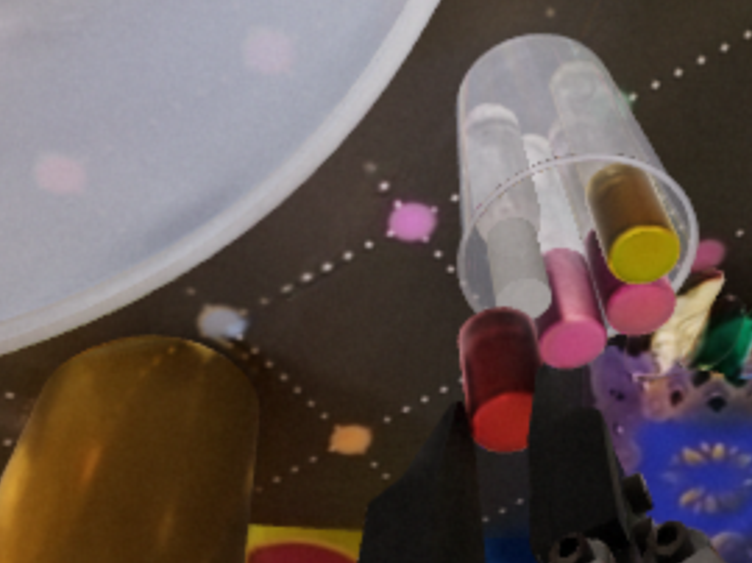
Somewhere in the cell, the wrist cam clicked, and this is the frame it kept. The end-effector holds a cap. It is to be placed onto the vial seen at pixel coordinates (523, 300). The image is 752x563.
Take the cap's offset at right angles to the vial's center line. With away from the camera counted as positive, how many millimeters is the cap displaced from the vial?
2.2 mm

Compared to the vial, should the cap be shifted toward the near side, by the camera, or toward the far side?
Toward the near side, 2.2 mm.

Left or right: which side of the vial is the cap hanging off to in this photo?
left

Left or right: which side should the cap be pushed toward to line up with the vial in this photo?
right
